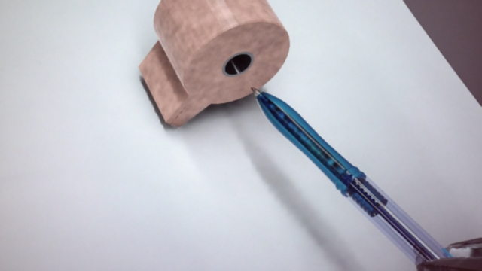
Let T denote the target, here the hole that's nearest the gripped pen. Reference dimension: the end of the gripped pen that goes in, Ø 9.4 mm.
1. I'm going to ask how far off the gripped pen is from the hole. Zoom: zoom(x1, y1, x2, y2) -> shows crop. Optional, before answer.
zoom(210, 40, 330, 160)
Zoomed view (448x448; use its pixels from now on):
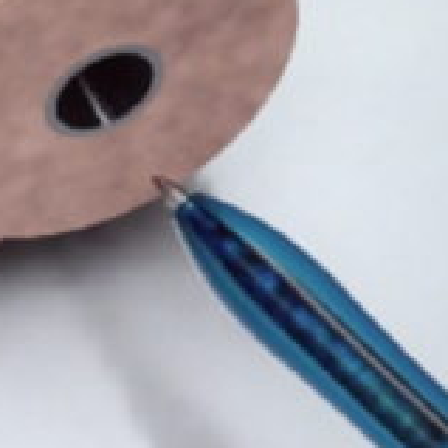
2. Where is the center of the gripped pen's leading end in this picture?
(153, 175)
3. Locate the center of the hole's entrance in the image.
(104, 91)
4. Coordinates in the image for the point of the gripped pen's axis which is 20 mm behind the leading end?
(284, 299)
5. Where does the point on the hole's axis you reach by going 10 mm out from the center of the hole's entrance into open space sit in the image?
(146, 162)
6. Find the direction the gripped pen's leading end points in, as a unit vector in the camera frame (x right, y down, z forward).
[-0.62, -0.62, 0.48]
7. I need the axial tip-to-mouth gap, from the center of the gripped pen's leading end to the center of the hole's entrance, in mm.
11.6
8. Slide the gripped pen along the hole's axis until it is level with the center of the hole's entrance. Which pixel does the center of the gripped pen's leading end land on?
(105, 93)
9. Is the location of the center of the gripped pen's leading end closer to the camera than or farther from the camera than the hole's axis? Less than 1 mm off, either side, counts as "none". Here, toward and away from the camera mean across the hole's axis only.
none
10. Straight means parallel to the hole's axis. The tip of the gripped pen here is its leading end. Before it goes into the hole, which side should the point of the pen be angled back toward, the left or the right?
It should be angled back toward the right.
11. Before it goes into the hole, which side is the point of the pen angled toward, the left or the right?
It's angled toward the left.
